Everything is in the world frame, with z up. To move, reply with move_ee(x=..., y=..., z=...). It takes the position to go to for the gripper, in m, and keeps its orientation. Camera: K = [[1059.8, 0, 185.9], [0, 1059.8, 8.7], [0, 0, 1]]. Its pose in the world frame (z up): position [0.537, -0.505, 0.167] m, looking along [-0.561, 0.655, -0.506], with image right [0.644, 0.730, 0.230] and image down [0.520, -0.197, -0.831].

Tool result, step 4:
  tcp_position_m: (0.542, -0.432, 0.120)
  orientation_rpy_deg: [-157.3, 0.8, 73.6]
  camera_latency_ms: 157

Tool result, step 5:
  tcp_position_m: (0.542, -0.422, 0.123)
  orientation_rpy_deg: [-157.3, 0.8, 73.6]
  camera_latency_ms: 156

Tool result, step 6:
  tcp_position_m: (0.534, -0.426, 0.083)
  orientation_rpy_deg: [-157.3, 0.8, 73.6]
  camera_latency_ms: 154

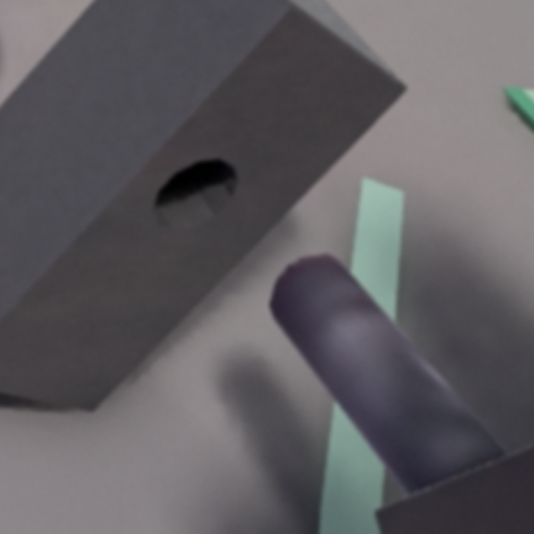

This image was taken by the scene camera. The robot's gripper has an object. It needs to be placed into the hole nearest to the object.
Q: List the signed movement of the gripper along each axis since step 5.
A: (-0.008, -0.004, -0.040)
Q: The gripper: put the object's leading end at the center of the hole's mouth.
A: move_ee(x=0.515, y=-0.427, z=0.083)
